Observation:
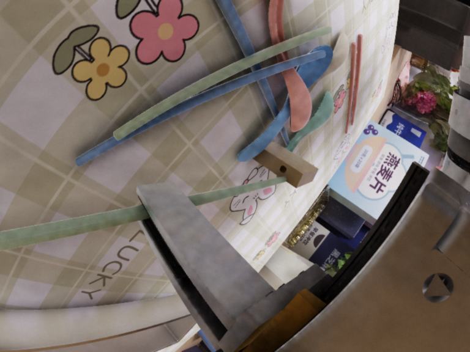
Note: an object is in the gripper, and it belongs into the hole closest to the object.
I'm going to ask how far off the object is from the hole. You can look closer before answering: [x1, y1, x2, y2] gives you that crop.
[240, 120, 340, 220]
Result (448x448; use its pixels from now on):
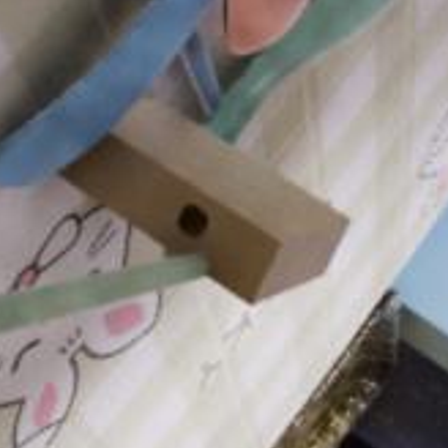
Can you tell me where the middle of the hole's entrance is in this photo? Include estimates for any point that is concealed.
(192, 221)
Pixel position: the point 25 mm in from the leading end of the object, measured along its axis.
(127, 283)
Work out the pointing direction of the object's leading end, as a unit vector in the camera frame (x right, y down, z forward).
[0.70, -0.12, 0.71]
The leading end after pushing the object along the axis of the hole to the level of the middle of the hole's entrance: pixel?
(205, 263)
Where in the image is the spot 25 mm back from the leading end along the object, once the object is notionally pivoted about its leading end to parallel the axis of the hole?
(134, 286)
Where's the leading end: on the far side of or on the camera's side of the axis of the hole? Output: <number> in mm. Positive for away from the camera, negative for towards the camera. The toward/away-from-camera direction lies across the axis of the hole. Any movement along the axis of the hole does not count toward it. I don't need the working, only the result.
-0.1
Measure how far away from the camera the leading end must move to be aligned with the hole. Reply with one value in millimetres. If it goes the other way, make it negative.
0.1
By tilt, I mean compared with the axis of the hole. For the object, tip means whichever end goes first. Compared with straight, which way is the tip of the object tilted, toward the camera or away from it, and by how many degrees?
Toward the camera, 3°
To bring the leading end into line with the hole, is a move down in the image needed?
no
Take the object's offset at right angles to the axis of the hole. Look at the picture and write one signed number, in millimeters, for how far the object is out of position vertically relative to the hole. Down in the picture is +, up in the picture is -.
+9.1 mm
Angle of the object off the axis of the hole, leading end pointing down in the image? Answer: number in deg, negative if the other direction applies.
2
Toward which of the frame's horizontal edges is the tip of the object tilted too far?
Toward the bottom edge
